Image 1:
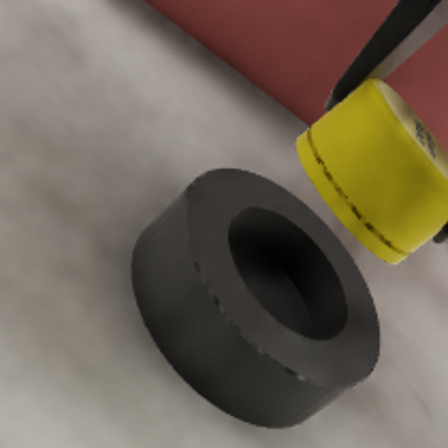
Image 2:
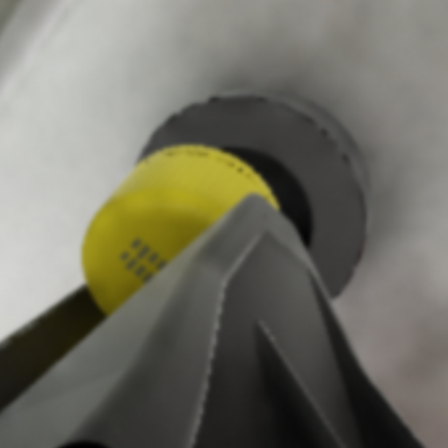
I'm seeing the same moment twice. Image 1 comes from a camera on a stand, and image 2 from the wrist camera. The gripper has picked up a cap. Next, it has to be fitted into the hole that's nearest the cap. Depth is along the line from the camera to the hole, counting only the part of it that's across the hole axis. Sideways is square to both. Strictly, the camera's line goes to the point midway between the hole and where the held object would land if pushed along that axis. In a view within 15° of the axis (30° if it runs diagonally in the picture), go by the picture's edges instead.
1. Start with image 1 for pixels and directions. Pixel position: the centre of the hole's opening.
(290, 272)

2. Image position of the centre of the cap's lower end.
(348, 200)

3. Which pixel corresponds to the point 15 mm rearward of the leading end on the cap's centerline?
(407, 153)

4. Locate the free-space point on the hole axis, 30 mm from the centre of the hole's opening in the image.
(389, 191)

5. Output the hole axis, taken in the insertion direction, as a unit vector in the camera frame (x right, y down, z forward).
[-0.69, 0.53, 0.50]

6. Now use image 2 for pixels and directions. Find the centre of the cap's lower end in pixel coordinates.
(197, 224)

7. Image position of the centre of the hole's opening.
(236, 221)

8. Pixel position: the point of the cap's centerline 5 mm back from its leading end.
(190, 237)

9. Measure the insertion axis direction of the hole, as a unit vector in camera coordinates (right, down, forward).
[0.37, -0.33, 0.87]

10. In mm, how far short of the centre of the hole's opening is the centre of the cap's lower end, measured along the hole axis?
25 mm

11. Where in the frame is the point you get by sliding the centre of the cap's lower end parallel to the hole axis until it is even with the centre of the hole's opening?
(235, 191)

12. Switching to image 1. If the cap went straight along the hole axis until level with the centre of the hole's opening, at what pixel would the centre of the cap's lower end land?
(268, 268)

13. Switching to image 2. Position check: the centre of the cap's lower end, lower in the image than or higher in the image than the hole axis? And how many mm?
Higher, 7 mm

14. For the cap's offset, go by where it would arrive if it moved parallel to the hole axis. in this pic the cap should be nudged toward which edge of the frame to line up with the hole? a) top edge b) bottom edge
b

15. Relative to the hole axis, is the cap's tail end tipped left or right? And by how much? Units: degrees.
Right, 6 degrees

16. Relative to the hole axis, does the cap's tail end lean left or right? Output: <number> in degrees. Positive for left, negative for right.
-6

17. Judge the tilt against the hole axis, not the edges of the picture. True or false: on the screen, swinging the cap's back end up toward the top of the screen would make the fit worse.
False
